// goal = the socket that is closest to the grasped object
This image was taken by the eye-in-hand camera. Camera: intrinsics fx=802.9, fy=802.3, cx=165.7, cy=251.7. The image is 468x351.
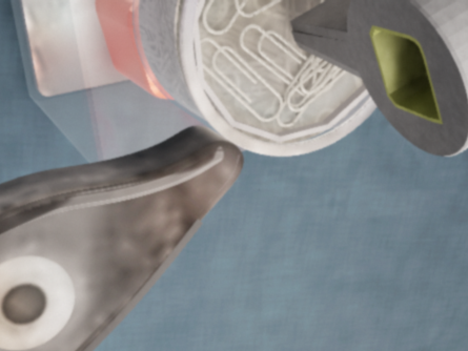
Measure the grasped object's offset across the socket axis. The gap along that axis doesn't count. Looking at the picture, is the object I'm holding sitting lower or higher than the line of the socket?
higher
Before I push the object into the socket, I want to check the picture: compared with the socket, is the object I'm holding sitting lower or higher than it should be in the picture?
higher
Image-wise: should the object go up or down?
Down
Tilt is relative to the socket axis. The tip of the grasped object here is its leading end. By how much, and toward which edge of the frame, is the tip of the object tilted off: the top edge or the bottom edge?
5° toward the top edge
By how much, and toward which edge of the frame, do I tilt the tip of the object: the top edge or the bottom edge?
5° toward the bottom edge
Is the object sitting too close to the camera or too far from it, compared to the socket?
Too close
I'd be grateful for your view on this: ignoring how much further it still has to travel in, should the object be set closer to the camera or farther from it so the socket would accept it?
farther
